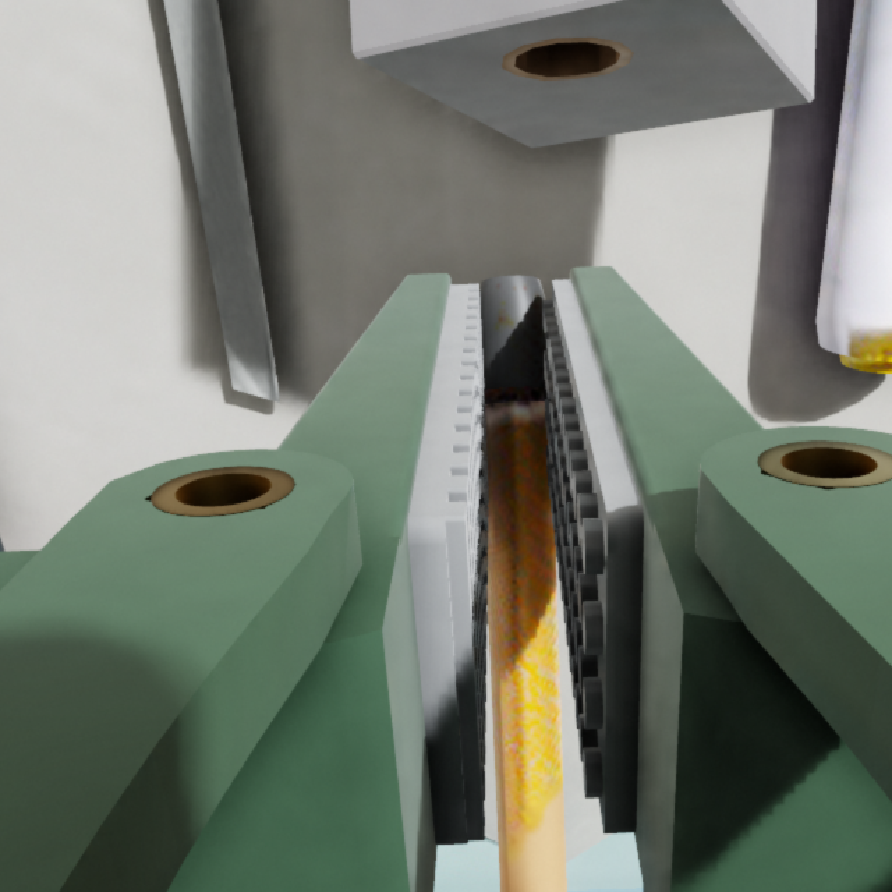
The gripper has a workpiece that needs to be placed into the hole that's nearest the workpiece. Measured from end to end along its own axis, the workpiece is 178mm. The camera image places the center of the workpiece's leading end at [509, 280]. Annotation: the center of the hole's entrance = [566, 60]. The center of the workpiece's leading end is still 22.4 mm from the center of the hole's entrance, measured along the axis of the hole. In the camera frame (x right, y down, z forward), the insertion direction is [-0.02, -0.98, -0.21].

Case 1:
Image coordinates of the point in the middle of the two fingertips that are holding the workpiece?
[514, 390]
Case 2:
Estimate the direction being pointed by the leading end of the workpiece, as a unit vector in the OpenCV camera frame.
[-0.04, -0.98, -0.19]
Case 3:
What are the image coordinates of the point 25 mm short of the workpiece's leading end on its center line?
[518, 512]
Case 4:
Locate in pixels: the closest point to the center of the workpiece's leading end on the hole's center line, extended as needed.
[570, 282]
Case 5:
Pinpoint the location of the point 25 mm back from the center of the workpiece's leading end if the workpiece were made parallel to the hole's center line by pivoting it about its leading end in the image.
[515, 512]
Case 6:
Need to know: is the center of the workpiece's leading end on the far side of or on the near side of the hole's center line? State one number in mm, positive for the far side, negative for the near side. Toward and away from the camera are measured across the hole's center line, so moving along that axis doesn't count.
-2.6
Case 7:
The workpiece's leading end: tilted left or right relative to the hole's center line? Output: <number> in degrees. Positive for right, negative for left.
-0.8
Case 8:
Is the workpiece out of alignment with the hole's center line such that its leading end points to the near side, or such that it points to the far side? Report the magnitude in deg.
Far side, 1.1 degrees
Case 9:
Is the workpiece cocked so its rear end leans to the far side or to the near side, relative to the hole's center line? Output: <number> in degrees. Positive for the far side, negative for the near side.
-1.1
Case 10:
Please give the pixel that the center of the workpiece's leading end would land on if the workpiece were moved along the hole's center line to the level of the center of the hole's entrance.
[504, 53]
